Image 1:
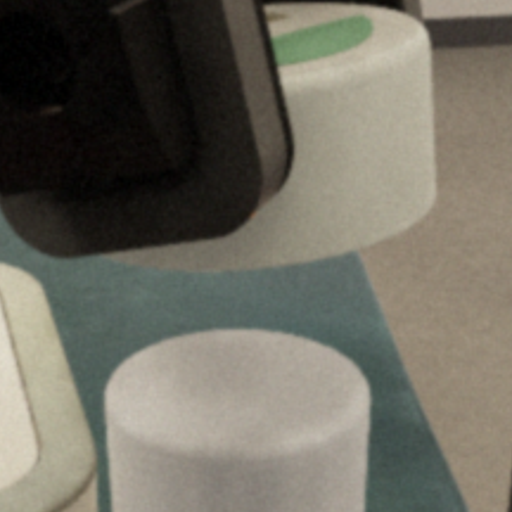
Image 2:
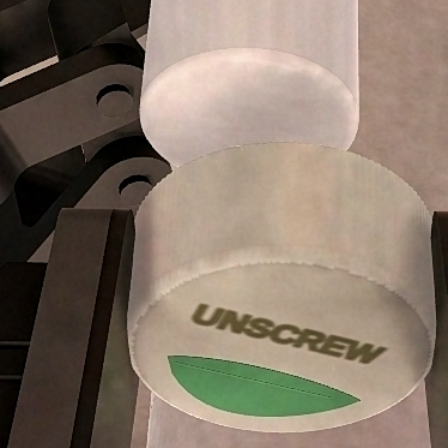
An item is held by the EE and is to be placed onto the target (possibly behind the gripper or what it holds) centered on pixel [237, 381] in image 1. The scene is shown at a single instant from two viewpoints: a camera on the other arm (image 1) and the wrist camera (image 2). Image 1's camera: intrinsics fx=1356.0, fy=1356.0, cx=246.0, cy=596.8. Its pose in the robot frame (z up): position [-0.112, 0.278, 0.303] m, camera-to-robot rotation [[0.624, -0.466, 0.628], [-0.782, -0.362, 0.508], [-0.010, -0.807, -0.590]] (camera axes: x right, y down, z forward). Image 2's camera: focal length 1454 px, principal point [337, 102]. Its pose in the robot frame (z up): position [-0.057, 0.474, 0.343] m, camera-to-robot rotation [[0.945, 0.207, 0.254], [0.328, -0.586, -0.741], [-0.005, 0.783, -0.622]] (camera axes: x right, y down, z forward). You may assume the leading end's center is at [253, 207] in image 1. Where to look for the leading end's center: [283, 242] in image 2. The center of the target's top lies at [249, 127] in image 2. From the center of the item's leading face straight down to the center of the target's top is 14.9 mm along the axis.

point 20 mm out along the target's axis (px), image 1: [233, 164]
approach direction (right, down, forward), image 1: [0.01, 0.81, 0.59]
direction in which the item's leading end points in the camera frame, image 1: [0.09, 0.83, 0.55]
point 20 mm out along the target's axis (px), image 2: [240, 282]
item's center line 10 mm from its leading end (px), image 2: [282, 320]
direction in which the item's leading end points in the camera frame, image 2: [-0.01, -0.72, 0.69]
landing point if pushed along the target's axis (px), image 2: [287, 129]
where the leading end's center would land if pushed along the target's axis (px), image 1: [254, 361]
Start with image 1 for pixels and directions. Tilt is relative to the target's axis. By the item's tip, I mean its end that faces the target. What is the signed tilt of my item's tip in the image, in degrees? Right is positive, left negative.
5°
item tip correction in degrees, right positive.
-5
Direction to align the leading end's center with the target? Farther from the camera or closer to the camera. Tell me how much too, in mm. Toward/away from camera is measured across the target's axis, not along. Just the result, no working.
closer, 4 mm
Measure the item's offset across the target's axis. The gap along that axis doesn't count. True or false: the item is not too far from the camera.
False
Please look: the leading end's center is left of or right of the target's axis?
right
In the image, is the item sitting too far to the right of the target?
Yes
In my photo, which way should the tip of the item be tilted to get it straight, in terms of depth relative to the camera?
Away from the camera
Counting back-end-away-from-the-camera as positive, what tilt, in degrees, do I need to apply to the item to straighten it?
-3 degrees
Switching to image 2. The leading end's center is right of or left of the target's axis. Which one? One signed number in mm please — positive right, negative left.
4
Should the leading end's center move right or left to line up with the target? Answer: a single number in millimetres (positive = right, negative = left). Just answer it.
-4
